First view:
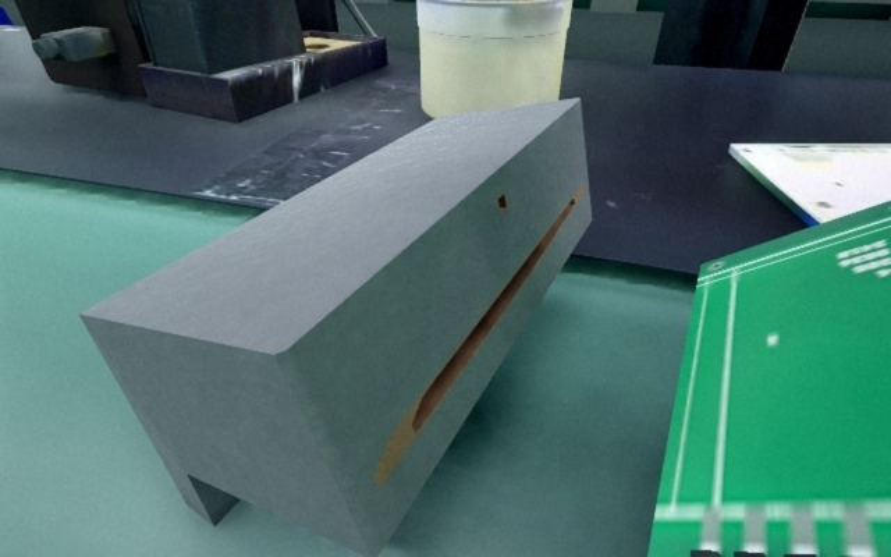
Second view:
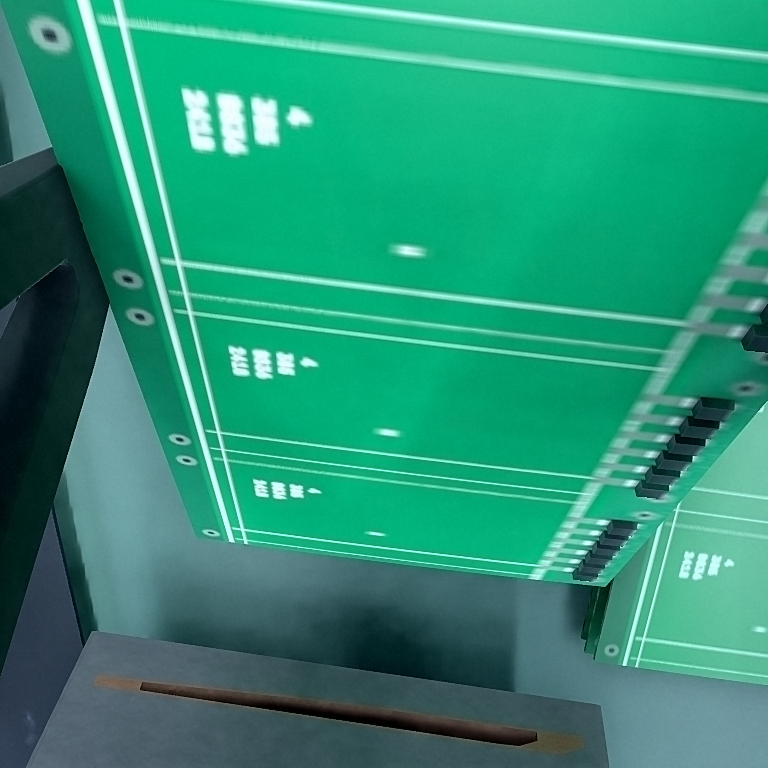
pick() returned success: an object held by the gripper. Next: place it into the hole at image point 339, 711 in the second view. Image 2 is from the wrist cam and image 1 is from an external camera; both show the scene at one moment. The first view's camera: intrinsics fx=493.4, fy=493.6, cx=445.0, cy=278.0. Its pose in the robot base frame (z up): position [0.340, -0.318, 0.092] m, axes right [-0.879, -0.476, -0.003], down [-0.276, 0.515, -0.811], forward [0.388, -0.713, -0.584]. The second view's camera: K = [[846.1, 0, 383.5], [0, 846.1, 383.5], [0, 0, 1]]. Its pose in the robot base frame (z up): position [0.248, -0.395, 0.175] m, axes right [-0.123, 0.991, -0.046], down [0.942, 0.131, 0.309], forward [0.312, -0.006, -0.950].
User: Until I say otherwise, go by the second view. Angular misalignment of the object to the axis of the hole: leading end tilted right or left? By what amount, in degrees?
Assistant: 0°
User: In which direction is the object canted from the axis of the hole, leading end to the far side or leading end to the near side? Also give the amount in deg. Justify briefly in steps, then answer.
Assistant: If it were straight, the object would be seen about 45° from end-on
It's seen about 21° from end-on
Its rear end leans 45 - 21 = 24° to the near side, so its leading end points to the far side
So: 24° to the far side
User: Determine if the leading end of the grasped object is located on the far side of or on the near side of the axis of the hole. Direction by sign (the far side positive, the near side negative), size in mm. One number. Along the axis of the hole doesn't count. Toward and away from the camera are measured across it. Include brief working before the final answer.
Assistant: The second view: leading end at [400, 559], hole at [339, 711]
The first view: leading end at [681, 383], hole at [516, 282]
Let g be the gap along the axis, d the offset away from the second view's camera, and s the offset to the right in the second view
s ≈ 7.7 mm
In the second view it looks 28.8 mm out along the axis: 0.58 g + 0.81 d - 0.03 s = 28.8
In the first view it looks 28.9 mm out along the axis: 0.92 g + 0.21 d - 0.34 s = 28.9
Solving: g = 31.2 mm, d = 13.5 mm
So: 13.5
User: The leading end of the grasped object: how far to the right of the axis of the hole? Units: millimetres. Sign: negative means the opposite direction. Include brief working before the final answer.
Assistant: Leading end at [400, 559], hole at [339, 711]
Gap along the axis ≈ 31.3 mm
Pushed straight in, it lands at [383, 663]
Its miss has a component of 36.9 px right
Scale that way ≈ 4.78 px/mm
Offset = 36.9 / 4.78 = 7.7 mm
So: 7.7
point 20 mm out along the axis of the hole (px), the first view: [618, 289]
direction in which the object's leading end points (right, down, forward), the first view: [-0.68, 0.31, 0.66]
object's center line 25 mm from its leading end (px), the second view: [410, 508]
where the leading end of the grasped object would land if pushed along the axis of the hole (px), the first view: [512, 357]
